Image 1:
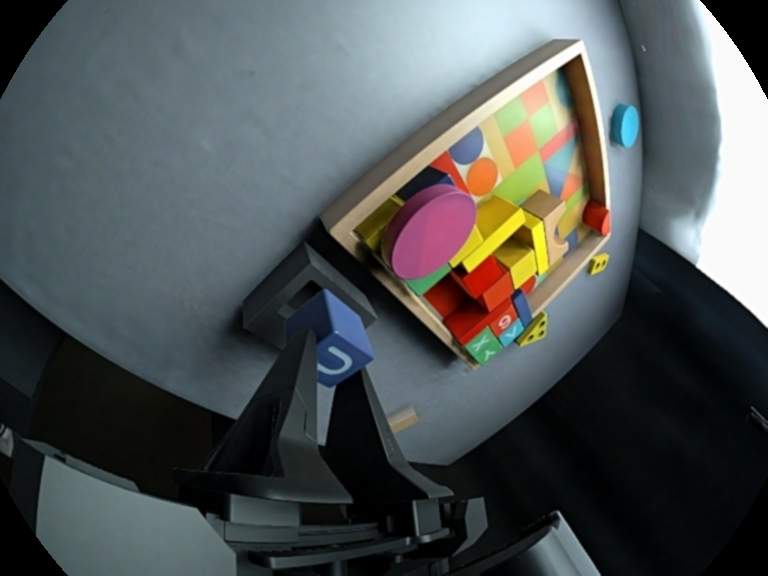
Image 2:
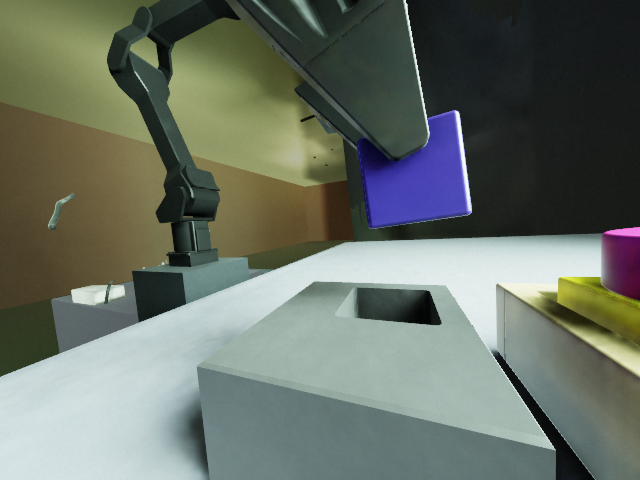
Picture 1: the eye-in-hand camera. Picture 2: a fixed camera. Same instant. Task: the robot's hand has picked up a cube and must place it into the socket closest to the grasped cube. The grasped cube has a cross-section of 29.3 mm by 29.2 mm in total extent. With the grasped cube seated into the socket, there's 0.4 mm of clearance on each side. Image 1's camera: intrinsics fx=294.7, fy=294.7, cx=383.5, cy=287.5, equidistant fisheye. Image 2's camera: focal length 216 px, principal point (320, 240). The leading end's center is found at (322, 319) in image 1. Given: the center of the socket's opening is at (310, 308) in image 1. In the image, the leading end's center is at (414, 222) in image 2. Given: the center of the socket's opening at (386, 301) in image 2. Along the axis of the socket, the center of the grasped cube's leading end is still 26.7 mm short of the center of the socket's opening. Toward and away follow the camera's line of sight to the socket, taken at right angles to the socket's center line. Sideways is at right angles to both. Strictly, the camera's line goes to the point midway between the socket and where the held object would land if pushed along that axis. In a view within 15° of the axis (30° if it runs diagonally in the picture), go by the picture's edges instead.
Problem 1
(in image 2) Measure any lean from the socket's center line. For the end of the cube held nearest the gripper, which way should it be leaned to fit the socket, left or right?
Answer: right
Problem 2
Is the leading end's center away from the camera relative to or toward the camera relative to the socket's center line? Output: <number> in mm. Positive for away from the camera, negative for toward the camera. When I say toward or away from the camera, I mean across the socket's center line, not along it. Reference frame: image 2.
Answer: +8.8
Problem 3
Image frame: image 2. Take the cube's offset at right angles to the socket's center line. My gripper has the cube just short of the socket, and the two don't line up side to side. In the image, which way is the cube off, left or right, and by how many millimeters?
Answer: Right, 10.3 mm
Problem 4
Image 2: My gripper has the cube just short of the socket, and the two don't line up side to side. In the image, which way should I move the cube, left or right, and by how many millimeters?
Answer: Left, 10.3 mm
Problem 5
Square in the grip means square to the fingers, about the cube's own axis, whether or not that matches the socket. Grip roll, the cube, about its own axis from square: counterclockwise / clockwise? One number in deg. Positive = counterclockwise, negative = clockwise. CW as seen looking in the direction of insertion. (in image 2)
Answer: -2
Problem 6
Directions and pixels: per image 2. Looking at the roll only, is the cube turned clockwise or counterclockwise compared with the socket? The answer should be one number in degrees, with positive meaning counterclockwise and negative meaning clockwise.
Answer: 0
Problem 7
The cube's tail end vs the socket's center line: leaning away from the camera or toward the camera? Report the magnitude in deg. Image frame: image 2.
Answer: Away, 1°
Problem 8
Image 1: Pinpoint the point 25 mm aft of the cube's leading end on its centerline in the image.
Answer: (330, 356)
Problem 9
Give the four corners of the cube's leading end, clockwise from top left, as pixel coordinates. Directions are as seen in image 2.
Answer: (367, 229), (377, 227), (452, 217), (474, 214)
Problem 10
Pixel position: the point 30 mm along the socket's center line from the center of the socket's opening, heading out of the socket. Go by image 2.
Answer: (382, 215)
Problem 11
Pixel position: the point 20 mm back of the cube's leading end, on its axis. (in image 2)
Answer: (406, 167)
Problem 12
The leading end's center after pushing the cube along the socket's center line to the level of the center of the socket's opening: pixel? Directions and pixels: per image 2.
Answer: (417, 294)
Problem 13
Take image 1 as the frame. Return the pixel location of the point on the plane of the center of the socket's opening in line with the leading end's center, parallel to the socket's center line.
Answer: (312, 289)
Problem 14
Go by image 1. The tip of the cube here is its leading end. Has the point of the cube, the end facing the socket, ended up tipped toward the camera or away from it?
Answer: Toward the camera
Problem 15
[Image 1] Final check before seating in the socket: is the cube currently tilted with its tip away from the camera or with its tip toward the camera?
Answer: It is tilted with its tip 2° toward the camera.
